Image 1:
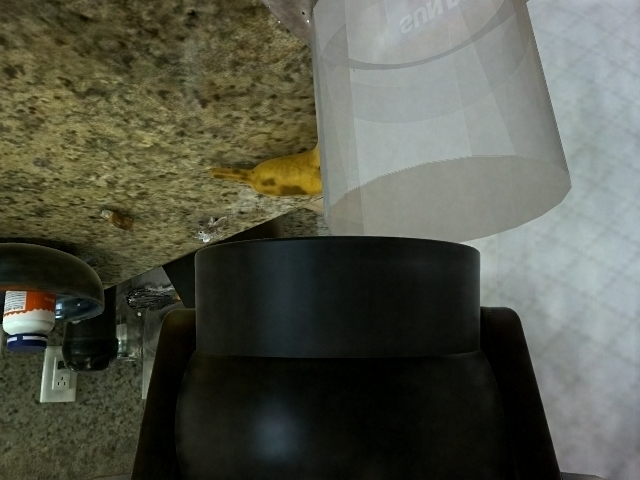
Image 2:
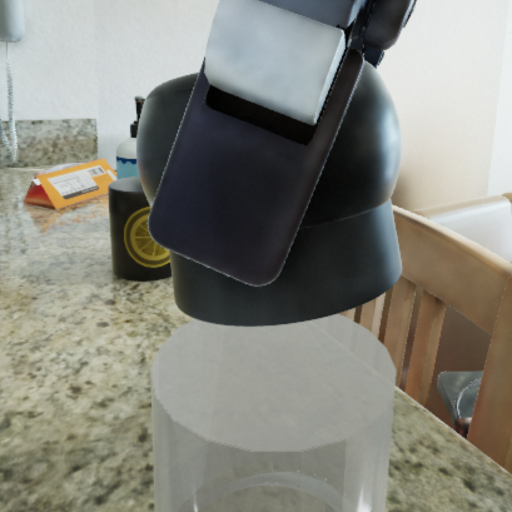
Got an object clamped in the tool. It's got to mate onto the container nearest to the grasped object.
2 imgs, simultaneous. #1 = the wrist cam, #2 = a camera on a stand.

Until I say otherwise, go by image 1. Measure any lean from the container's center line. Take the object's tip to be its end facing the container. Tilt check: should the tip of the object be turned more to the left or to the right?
left

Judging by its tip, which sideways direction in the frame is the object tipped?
Right

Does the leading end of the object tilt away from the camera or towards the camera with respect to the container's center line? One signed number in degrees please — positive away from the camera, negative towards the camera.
-9

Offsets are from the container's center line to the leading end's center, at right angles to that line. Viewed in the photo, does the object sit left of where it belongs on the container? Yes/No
Yes

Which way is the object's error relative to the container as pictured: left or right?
Left

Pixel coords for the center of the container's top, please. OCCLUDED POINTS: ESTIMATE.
(442, 212)

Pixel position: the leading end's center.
(336, 256)

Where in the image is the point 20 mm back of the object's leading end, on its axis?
(337, 374)

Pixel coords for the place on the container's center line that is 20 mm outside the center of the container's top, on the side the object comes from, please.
(461, 324)

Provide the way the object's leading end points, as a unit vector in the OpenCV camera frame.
[0.00, -0.99, 0.15]

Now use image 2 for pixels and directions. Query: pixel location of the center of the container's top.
(275, 357)

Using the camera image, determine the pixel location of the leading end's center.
(288, 276)

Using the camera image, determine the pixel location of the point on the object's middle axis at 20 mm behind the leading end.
(275, 184)

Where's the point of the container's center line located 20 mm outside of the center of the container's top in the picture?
(278, 250)

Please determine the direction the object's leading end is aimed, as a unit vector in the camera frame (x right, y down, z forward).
[0.14, 0.99, 0.09]

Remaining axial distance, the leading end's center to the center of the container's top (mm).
7 mm

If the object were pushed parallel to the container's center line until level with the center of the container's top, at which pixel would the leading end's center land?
(287, 305)

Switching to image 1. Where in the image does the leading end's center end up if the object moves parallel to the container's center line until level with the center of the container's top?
(333, 221)
